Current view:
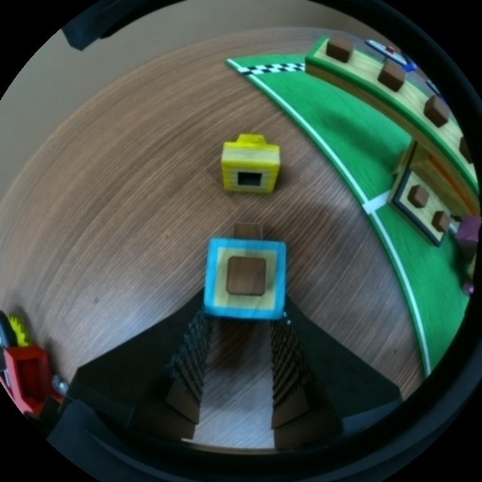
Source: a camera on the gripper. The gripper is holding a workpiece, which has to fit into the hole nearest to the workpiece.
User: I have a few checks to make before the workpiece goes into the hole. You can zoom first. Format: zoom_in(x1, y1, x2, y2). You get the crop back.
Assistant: zoom_in(130, 120, 330, 320)
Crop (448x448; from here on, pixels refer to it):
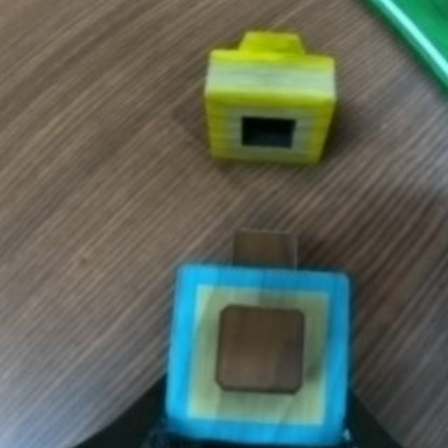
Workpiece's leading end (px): (264, 239)
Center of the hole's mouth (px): (267, 133)
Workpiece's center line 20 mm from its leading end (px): (259, 328)
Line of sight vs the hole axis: 56 degrees
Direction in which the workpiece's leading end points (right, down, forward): [0.06, -0.96, 0.28]
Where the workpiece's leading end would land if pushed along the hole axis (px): (269, 122)
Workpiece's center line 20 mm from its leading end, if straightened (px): (259, 328)
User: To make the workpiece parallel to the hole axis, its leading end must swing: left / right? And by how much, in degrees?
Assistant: 0 degrees
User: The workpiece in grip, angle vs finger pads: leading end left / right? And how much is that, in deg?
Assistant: 0 degrees
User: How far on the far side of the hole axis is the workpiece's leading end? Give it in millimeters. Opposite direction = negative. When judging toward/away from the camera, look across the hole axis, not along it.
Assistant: -5.0
